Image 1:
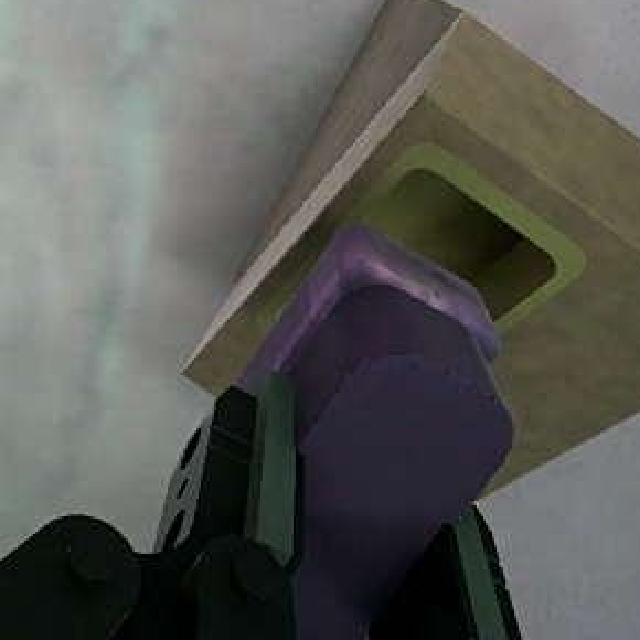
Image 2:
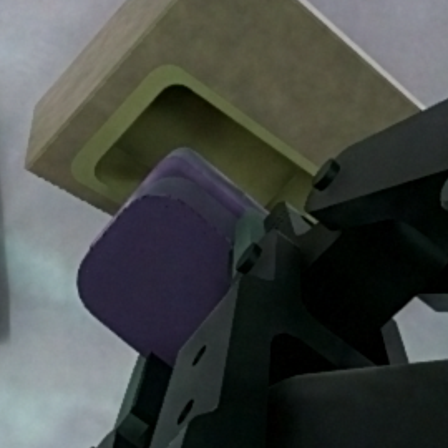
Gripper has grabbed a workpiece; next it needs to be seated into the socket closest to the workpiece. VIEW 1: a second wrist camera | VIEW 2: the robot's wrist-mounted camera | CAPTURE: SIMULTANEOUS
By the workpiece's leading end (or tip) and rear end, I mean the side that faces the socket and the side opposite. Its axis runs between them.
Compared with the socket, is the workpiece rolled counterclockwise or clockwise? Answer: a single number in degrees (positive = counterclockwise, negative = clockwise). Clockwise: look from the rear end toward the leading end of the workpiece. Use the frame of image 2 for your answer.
+1
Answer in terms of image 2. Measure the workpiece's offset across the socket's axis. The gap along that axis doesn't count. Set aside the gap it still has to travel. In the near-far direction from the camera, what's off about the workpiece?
It's too far from the camera.
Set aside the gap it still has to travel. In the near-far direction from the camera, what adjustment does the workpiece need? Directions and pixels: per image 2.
Move it nearer the camera.
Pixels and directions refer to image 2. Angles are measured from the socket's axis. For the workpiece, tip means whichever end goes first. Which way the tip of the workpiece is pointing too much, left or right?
It points too much to the right.
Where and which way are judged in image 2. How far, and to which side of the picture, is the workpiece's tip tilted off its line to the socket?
7° to the right
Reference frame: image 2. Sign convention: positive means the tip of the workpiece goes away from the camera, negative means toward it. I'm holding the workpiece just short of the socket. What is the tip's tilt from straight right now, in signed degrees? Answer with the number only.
28
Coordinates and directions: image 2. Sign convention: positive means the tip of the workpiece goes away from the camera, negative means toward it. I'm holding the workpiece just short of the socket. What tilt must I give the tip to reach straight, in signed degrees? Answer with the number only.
-28
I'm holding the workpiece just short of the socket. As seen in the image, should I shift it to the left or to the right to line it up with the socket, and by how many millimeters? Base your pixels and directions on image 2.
To the right, 3 mm
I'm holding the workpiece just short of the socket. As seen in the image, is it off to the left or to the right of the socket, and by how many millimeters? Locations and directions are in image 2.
To the left, 3 mm
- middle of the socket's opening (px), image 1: [400, 296]
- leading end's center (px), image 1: [330, 377]
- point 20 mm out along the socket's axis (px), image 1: [374, 366]
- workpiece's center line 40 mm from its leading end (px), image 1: [348, 532]
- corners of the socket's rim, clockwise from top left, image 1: [418, 159], [567, 266], [387, 404], [268, 320]
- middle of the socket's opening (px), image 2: [222, 185]
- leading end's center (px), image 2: [236, 265]
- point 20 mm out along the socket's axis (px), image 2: [235, 229]
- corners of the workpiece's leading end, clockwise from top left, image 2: [182, 140], [369, 295], [290, 391], [102, 236]
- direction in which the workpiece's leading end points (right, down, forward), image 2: [-0.02, 0.00, 1.00]
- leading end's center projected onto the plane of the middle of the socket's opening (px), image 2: [219, 207]
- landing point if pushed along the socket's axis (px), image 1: [367, 290]
